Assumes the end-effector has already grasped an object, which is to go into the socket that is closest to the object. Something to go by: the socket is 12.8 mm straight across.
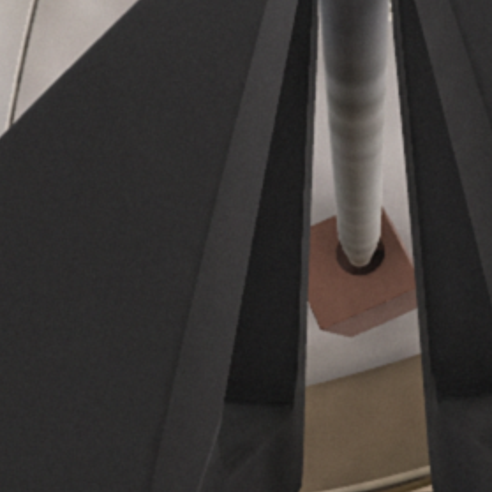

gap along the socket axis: 1.5 mm
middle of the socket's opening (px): (360, 252)
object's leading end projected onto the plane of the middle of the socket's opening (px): (360, 259)
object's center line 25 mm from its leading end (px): (358, 218)
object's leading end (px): (359, 258)
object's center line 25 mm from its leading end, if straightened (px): (338, 238)
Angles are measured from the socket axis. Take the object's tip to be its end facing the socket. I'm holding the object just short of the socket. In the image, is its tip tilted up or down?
Down
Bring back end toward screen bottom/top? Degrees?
Toward screen bottom, 11°
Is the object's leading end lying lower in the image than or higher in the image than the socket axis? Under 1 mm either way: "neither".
lower
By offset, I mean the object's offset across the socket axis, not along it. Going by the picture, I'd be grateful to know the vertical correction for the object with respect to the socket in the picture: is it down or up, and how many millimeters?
Up, 1.9 mm
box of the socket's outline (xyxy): [335, 229, 384, 275]
